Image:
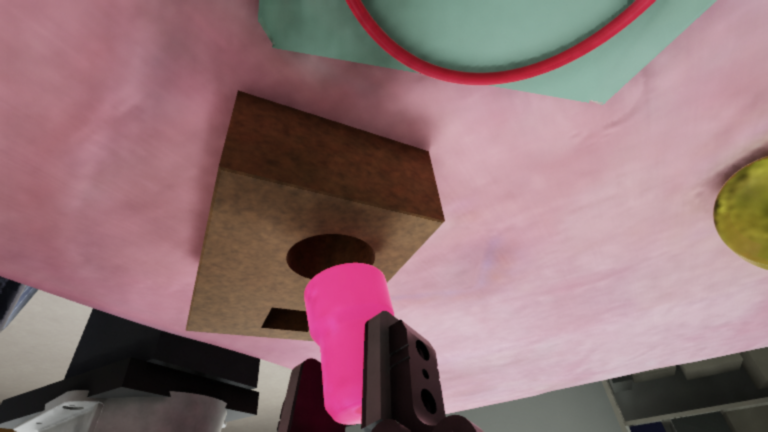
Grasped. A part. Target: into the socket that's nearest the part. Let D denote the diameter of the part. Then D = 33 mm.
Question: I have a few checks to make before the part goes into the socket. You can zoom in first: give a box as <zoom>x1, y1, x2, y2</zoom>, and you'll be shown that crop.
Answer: <zoom>260, 200, 490, 430</zoom>
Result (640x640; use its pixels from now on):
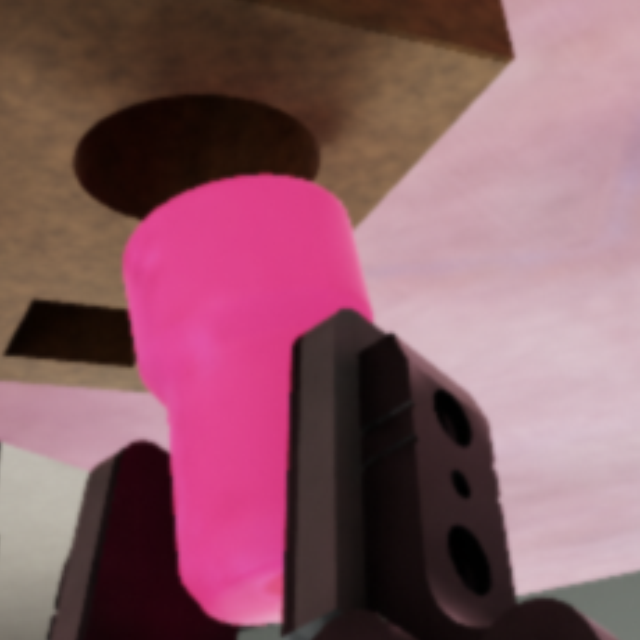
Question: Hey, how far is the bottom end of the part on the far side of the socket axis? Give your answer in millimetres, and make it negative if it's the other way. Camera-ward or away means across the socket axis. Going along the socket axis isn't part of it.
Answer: -6.5
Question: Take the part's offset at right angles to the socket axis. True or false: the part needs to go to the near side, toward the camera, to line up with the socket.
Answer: False
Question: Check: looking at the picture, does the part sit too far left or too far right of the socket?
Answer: Too far right
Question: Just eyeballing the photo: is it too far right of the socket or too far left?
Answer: It's too far right.
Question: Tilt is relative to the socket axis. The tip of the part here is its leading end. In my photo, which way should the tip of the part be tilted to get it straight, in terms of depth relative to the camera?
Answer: Toward the camera
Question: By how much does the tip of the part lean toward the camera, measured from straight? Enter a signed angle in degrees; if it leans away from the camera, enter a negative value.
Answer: -4.7°
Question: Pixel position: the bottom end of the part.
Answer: x=236, y=237
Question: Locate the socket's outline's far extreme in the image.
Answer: x=201, y=226
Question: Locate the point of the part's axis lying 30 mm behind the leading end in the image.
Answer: x=276, y=435
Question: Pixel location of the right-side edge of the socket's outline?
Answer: x=320, y=162
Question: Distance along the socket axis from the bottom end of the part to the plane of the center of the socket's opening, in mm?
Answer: 16.4 mm
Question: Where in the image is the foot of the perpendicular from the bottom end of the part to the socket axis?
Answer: x=199, y=259
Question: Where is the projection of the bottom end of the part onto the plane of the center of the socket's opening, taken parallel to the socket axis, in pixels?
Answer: x=233, y=142
